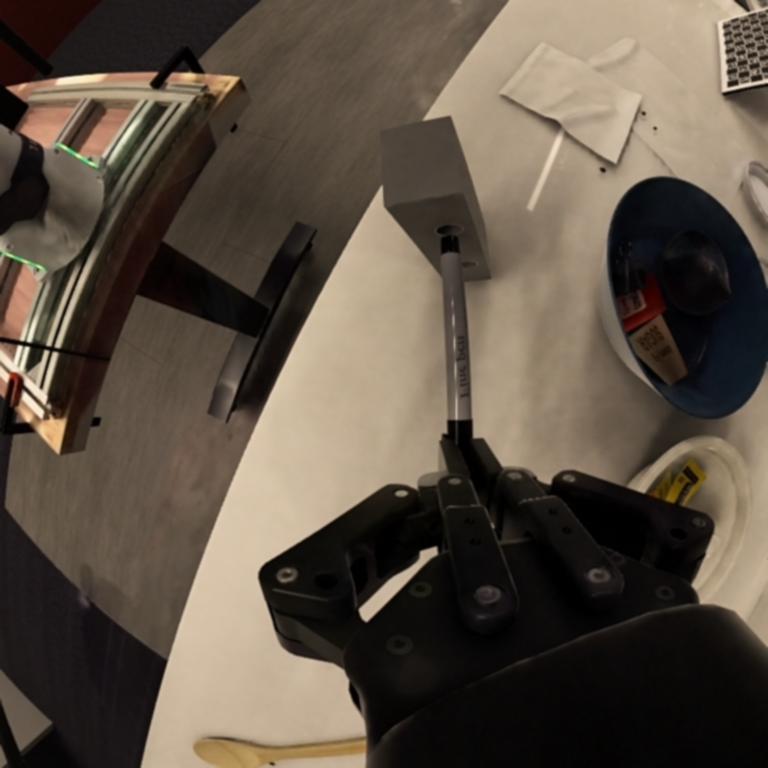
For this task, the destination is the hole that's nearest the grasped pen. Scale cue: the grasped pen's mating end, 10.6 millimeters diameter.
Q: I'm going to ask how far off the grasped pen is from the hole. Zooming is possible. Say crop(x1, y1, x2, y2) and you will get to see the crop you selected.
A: crop(390, 210, 500, 320)
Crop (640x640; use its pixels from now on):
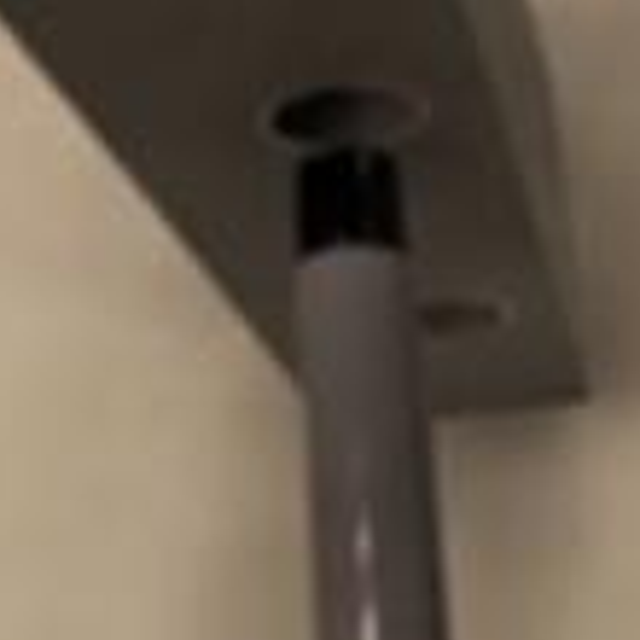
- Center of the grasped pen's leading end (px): [346, 162]
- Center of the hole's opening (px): [345, 117]
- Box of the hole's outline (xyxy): [269, 84, 422, 147]
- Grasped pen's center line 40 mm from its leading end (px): [381, 630]
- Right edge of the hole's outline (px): [422, 111]
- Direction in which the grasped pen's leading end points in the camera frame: [-0.03, -1.00, 0.03]

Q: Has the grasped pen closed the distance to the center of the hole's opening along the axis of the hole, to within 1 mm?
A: No
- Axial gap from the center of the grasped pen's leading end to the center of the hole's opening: 3 mm
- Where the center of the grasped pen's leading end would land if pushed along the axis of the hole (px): [343, 128]
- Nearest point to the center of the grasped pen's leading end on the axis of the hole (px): [349, 152]

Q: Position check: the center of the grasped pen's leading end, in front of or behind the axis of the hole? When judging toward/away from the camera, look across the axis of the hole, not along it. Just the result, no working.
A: Behind

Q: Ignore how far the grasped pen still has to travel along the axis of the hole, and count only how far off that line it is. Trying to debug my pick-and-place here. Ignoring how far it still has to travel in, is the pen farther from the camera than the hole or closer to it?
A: Farther
